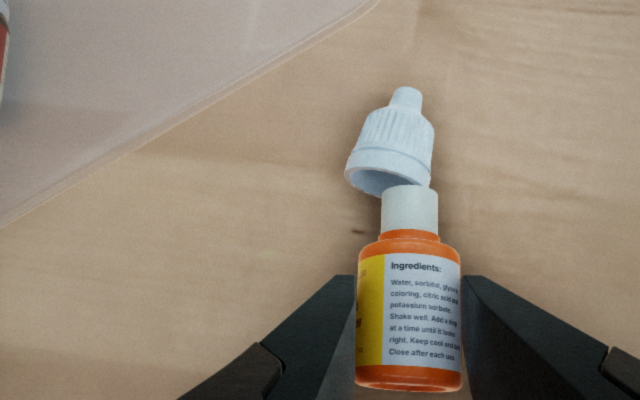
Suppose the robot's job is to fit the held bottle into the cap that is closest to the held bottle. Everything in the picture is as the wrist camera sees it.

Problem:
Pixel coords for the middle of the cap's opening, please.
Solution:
(384, 185)
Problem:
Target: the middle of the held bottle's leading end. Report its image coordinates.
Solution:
(409, 195)
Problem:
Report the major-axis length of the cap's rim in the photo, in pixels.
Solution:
72
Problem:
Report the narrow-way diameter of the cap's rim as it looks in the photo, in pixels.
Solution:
25
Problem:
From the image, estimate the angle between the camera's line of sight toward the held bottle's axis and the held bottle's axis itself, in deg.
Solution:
68
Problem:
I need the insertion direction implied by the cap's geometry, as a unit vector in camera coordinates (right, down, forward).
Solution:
[0.27, -0.92, 0.30]
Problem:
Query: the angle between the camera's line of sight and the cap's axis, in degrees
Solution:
70
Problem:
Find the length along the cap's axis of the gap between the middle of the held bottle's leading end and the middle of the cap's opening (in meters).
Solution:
0.0017
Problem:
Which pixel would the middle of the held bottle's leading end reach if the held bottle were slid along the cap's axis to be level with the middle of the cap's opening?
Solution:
(411, 187)
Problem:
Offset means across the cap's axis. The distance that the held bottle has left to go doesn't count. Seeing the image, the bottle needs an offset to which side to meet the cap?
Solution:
The left
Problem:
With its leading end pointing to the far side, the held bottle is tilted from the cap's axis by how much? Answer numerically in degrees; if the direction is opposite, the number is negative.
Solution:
+3
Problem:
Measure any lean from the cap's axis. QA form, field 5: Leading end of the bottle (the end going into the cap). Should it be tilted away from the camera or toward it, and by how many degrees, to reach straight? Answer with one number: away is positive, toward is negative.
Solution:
-3°
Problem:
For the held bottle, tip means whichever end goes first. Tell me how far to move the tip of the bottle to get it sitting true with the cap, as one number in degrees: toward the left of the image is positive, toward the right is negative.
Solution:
-12°
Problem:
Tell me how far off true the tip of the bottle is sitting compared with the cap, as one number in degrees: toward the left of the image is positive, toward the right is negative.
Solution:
12°
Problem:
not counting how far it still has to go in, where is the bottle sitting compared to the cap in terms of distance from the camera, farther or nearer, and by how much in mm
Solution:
nearer, 2.4 mm
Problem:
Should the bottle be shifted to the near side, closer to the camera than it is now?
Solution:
No
